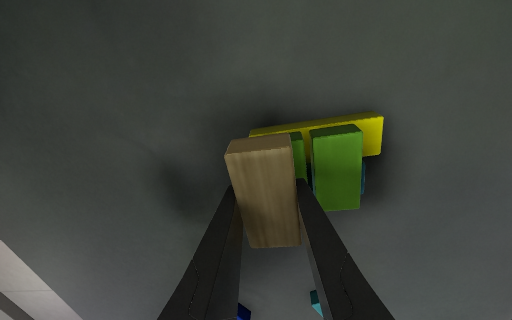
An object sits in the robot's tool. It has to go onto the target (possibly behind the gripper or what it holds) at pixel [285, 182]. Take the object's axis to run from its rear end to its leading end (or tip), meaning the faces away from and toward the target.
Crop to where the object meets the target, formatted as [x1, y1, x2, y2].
[110, 50, 380, 320]
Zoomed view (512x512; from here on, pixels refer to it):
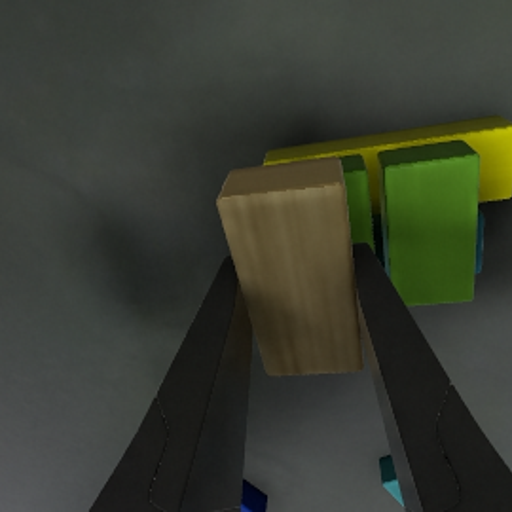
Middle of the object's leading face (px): [300, 256]
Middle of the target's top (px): [332, 250]
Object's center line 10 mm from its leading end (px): [299, 281]
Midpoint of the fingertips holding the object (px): [292, 258]
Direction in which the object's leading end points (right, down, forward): [0.08, -0.50, 0.86]
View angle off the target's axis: 33°
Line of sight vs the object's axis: 37°
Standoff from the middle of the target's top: 25.1 mm
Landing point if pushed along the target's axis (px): [303, 212]
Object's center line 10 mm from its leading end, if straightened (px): [298, 280]

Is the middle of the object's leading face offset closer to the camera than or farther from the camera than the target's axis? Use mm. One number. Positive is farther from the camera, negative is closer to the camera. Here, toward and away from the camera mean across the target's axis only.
-14.5

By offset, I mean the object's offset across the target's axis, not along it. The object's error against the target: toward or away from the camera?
Toward

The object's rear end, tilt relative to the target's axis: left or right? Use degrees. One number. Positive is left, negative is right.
-1

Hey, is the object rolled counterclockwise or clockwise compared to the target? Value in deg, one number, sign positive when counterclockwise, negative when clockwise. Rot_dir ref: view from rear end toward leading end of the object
0

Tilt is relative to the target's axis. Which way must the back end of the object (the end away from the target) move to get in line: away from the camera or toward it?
Toward it

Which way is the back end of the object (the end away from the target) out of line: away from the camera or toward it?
Away from the camera
